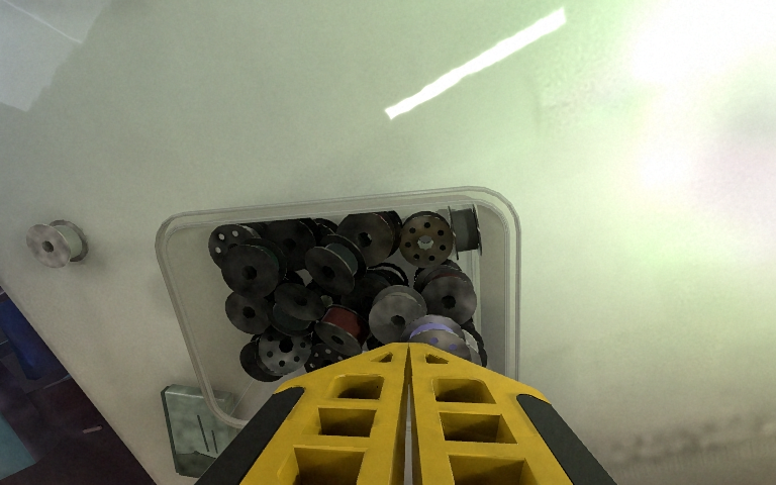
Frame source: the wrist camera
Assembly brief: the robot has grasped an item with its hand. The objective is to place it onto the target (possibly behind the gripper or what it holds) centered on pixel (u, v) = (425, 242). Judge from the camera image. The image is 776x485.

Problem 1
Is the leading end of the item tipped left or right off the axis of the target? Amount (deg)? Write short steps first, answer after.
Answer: Leading end at (432, 343)
10 mm back along its center line: (435, 363)
If it were straight, that would be at (433, 364)
The difference has a component of 2.5 px right
At about 3.47 px/mm, that's 2.5 / 3.47 = 0.7 mm
Its tail end leans asin(0.7 / 10) = 4° that way, so its leading end points left
Answer: left, 4 degrees
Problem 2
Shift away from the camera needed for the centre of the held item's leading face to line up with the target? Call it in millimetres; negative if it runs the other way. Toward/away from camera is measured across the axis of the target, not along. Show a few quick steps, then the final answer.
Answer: Leading end at (432, 343), target at (425, 242)
Gap along the axis ≈ 28.7 mm
Pushed straight on, it lands at (431, 301)
Its miss has a component of 58.8 px away from the camera
Scale that way ≈ 2.36 px/mm
Offset = 58.8 / 2.36 = 24.9 mm
Answer: -24.9
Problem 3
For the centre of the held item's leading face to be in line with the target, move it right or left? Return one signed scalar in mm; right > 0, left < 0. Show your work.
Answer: Leading end at (432, 343), target at (425, 242)
Gap along the axis ≈ 28.7 mm
Pushed straight on, it lands at (431, 301)
Its miss has a component of 4.7 px right
Scale that way ≈ 2.57 px/mm
Offset = 4.7 / 2.57 = 1.8 mm
Answer: -1.8
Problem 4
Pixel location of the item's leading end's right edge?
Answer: (466, 343)
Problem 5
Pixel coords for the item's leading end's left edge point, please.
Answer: (400, 344)
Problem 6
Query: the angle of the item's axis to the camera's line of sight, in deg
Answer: 34 degrees
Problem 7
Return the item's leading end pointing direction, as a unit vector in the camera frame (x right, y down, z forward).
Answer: [0.04, -0.29, 0.96]
